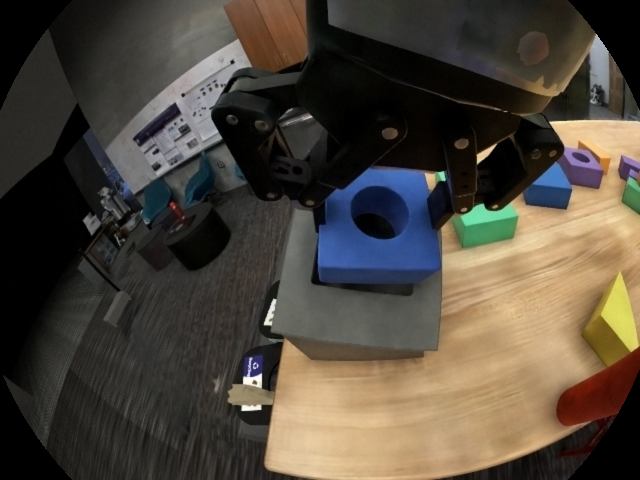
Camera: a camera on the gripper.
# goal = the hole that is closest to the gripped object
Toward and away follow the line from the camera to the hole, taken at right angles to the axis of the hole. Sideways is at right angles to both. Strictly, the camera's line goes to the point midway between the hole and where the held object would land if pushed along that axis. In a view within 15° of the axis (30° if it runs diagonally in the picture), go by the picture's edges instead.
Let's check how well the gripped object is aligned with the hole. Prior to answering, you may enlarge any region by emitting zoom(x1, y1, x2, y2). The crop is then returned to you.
zoom(300, 140, 500, 340)
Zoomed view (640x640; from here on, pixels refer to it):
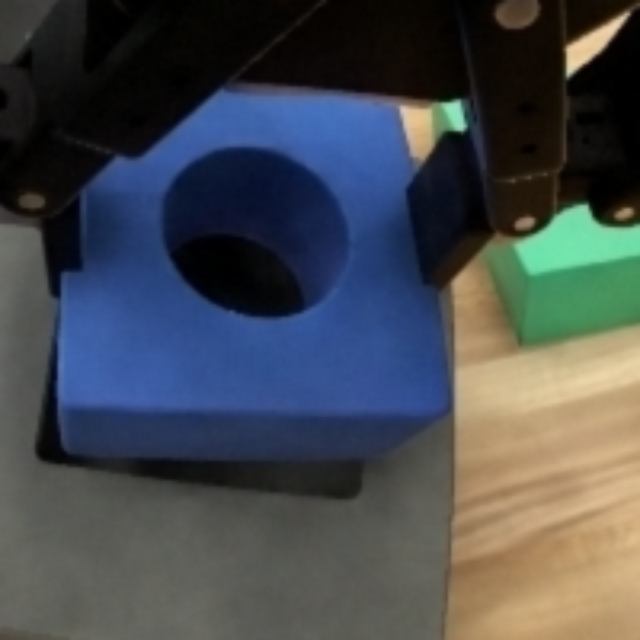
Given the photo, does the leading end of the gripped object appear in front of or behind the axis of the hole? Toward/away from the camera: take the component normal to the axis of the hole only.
behind
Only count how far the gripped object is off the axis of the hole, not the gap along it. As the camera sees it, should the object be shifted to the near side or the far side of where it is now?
the near side
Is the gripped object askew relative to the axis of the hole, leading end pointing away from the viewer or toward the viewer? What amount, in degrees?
2° toward
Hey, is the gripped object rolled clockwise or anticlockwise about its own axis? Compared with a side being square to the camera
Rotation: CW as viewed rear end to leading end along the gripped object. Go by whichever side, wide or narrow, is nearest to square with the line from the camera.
anticlockwise
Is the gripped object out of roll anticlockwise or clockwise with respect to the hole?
anticlockwise
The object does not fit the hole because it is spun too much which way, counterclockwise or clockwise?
counterclockwise
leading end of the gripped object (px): (225, 305)
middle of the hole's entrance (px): (216, 325)
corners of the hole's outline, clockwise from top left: (81, 170), (367, 211), (361, 502), (31, 460)
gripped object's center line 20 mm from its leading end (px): (240, 268)
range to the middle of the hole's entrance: 18.4 cm
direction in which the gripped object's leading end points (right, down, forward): [0.03, 0.39, 0.92]
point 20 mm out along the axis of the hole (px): (230, 293)
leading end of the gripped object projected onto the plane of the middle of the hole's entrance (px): (224, 308)
